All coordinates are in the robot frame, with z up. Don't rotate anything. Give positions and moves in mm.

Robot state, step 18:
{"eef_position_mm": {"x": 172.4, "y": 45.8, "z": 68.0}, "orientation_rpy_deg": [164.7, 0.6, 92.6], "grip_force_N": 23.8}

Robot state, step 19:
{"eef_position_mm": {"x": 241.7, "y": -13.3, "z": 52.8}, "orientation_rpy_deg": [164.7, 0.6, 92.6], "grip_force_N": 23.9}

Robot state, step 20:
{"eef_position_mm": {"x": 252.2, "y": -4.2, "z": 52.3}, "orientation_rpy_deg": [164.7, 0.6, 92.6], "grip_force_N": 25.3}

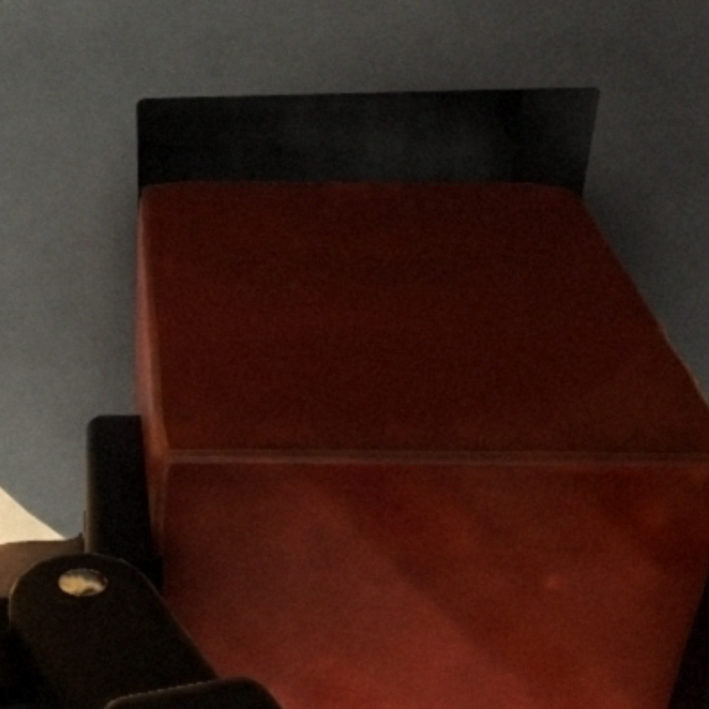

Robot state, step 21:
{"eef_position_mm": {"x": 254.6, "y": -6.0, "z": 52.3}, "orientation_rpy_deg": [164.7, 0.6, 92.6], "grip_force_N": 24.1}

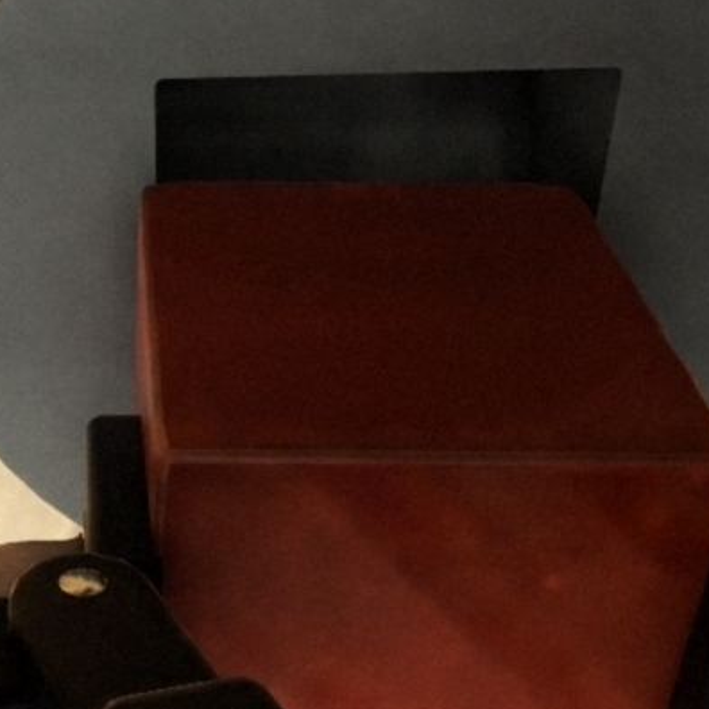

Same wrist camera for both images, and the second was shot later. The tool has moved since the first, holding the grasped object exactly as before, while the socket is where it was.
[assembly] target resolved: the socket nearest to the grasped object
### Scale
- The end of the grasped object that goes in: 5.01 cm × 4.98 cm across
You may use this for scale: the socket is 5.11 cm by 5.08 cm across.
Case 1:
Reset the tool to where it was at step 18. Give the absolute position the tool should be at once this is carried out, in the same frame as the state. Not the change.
{"x": 172.4, "y": 45.8, "z": 68.0}

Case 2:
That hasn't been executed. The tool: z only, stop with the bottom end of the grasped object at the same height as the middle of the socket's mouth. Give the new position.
{"x": 254.6, "y": -6.0, "z": 51.6}
